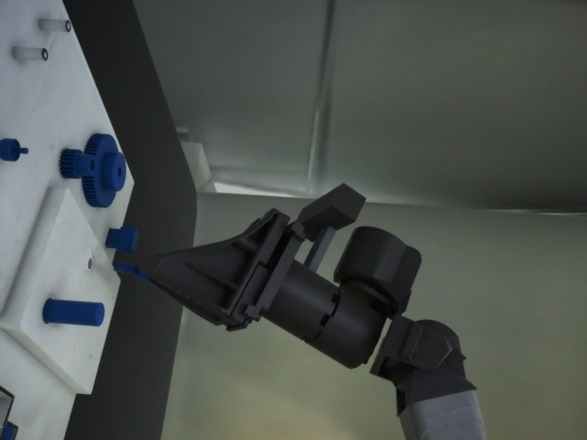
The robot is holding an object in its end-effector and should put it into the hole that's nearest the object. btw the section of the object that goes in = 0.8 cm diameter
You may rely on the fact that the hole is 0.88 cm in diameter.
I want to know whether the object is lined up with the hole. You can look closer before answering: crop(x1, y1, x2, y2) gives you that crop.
crop(60, 210, 160, 310)
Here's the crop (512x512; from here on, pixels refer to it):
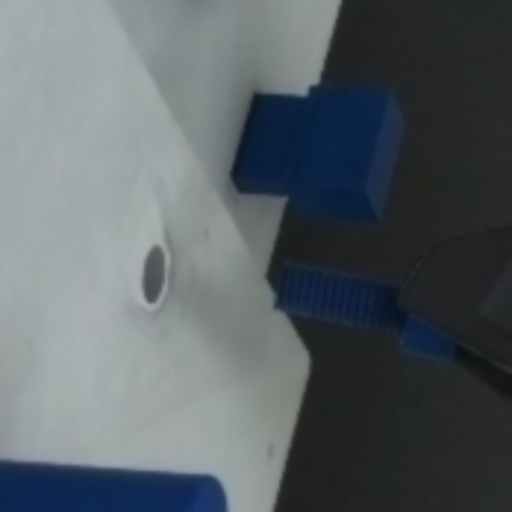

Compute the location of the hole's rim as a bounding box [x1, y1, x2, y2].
[143, 245, 166, 303]

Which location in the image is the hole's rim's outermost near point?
[143, 273]

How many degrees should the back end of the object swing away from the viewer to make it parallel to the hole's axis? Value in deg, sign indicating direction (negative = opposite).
-18

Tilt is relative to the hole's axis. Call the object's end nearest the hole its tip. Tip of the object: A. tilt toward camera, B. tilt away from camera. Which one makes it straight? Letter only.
B

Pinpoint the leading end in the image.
[278, 285]

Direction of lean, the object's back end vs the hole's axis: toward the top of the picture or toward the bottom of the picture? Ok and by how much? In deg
7 degrees down

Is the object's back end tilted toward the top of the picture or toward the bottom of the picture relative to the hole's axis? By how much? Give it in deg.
7 degrees down

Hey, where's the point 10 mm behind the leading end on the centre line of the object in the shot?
[344, 298]

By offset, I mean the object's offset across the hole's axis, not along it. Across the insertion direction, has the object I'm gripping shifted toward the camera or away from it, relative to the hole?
It has shifted away from the camera.

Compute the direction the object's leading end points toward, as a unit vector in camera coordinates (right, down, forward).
[-0.94, -0.22, -0.24]

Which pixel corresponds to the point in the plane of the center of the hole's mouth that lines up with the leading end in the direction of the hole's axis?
[159, 276]

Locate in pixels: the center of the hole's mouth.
[154, 274]

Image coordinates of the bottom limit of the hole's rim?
[151, 303]
